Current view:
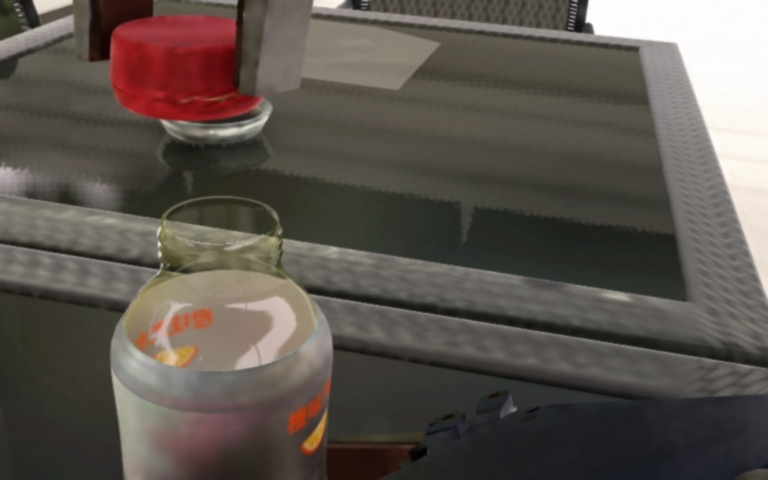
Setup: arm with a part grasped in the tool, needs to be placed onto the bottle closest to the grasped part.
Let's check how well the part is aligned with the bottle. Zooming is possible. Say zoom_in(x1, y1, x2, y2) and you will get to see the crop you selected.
zoom_in(0, 0, 330, 330)
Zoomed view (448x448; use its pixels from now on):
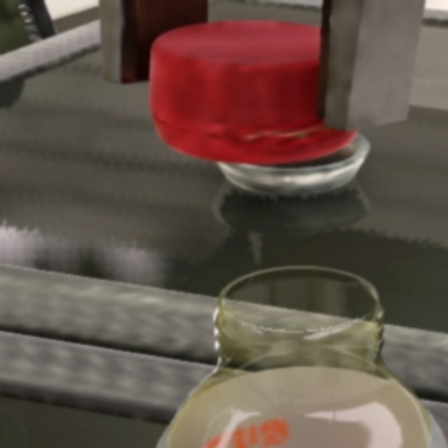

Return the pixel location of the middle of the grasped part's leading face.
(259,134)

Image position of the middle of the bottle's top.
(299,297)

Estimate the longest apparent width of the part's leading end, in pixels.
200 px

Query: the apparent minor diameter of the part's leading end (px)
61 px

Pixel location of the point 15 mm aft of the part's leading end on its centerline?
(256,56)

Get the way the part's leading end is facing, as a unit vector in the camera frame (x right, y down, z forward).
[-0.06, 0.89, 0.45]

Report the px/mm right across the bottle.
5.4

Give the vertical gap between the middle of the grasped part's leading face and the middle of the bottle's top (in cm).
2.58 cm

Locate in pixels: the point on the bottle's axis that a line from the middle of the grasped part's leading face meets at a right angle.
(295,166)

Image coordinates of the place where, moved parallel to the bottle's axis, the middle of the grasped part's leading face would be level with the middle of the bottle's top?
(264,258)

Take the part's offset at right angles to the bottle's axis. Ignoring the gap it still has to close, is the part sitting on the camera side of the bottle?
No

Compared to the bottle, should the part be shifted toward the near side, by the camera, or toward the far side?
Toward the near side, 18.9 mm.
